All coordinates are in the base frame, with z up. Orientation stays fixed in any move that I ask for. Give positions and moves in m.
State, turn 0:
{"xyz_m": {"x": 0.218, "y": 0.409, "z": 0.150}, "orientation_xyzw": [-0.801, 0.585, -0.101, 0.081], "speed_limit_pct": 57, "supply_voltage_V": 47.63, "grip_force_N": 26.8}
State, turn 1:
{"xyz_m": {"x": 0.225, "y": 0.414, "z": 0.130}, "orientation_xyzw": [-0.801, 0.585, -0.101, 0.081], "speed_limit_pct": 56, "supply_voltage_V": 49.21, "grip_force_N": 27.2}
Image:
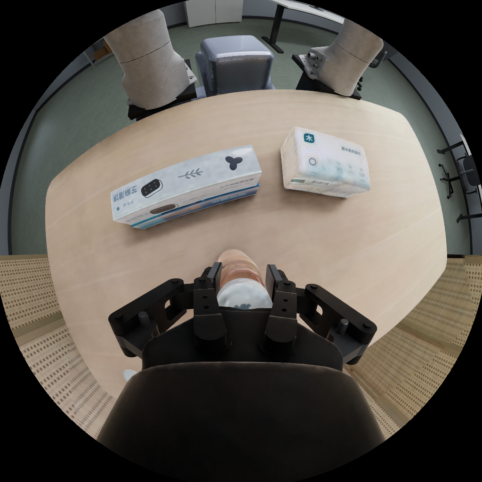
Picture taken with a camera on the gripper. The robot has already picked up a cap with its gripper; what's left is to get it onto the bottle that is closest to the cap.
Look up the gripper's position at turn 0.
{"x": 0.218, "y": 0.409, "z": 0.150}

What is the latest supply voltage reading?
49.21 V
